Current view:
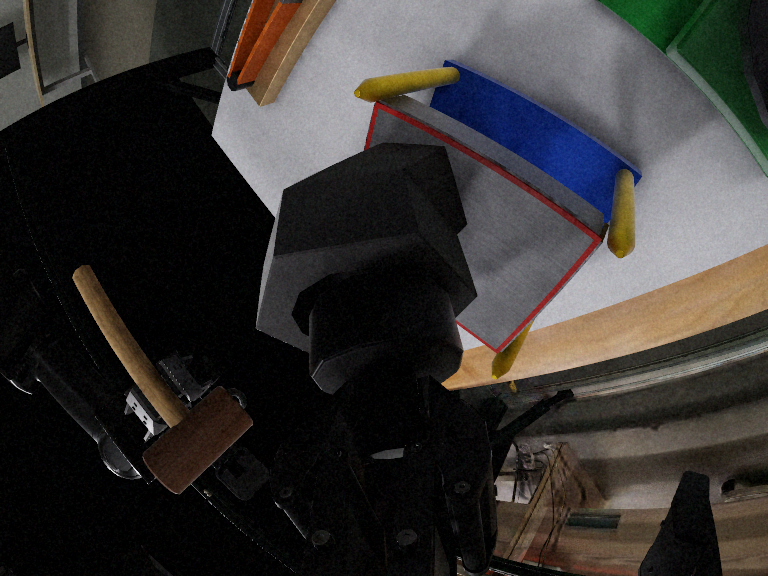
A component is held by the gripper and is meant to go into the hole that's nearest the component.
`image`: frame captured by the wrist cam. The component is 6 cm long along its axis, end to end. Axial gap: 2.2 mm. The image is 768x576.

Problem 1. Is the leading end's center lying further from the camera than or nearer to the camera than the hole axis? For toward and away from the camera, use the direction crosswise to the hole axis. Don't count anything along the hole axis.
Nearer
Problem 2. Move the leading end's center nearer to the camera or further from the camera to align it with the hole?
Further
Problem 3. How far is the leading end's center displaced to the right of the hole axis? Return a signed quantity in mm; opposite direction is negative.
7.0
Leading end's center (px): [379, 311]
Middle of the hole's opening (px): [364, 314]
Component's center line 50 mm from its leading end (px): [395, 426]
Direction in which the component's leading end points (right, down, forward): [-0.12, -0.79, 0.60]
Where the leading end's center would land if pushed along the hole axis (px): [379, 307]
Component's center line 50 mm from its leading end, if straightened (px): [394, 427]
